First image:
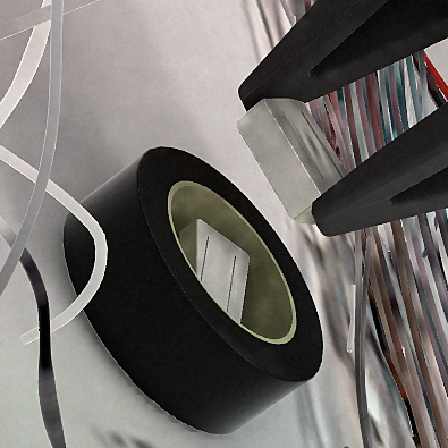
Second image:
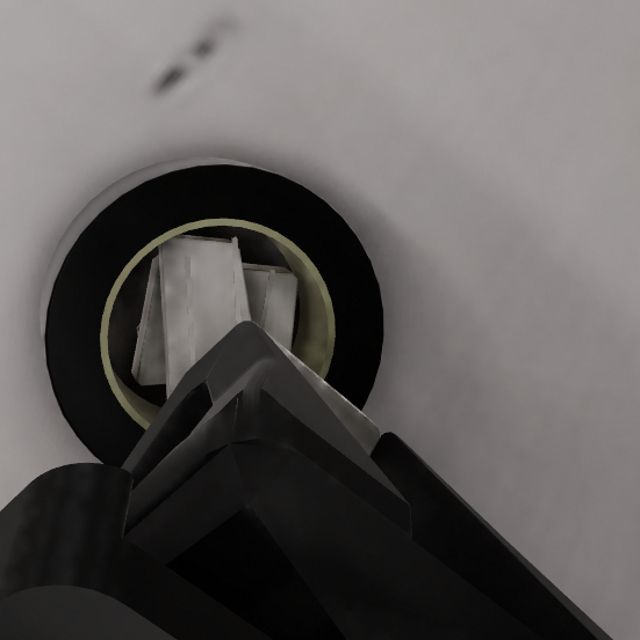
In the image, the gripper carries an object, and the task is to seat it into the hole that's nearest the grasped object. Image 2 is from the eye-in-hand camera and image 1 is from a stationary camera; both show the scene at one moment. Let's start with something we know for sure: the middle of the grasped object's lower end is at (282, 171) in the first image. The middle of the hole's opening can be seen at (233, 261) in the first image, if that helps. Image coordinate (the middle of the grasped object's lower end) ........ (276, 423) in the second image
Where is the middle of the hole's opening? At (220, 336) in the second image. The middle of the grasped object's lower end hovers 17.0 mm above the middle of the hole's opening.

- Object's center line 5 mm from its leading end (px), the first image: (300, 157)
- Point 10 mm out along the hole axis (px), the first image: (270, 234)
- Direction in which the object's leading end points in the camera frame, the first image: [-0.74, 0.60, 0.31]
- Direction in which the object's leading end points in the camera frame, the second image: [-0.26, -0.19, 0.95]
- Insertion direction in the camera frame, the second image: [-0.23, -0.15, 0.96]
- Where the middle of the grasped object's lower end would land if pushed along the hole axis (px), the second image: (254, 397)
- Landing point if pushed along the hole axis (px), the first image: (220, 217)

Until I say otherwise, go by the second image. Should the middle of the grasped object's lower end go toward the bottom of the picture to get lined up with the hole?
No

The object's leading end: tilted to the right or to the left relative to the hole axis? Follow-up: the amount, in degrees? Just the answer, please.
2° left

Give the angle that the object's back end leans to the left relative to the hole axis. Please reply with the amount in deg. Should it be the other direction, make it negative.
-2

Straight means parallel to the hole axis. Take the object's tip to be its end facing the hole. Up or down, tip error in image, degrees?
Up 3°

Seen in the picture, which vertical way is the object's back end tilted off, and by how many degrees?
Down, 3°

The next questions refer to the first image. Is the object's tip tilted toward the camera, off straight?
Yes.
